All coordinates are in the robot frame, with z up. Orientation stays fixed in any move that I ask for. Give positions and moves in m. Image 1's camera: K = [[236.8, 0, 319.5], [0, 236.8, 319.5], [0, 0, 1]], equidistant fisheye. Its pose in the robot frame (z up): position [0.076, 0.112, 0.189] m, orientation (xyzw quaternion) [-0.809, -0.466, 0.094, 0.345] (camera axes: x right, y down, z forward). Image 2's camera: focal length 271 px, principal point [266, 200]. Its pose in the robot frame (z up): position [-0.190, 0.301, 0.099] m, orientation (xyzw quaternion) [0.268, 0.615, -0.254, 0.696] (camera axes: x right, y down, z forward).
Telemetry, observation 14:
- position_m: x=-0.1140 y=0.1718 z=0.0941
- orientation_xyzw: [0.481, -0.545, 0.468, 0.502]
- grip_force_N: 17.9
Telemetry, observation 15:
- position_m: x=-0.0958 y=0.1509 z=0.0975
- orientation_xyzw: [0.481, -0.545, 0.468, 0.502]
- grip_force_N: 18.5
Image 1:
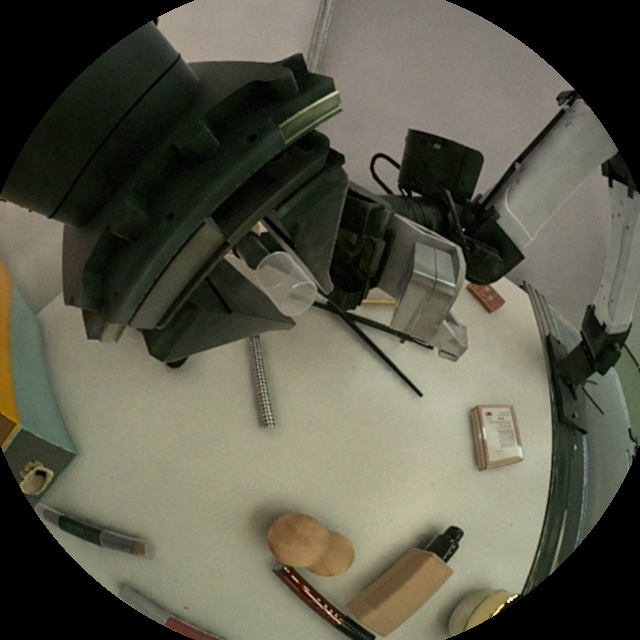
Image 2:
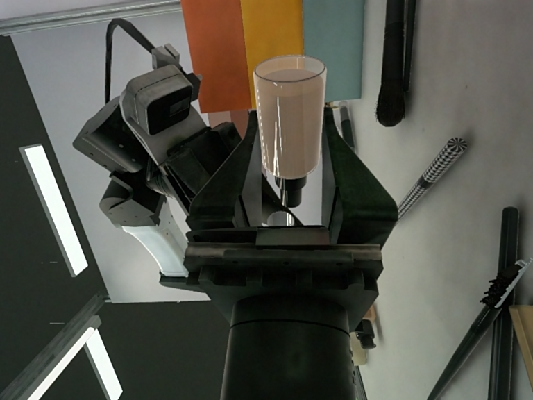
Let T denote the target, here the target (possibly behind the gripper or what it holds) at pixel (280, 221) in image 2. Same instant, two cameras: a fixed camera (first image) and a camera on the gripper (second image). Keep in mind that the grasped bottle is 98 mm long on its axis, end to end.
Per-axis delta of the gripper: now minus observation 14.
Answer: x=0.0182 y=-0.0209 z=0.0034
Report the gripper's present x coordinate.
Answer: -0.0958
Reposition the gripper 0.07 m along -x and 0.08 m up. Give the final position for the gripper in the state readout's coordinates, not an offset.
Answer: x=-0.1658 y=0.1509 z=0.1775
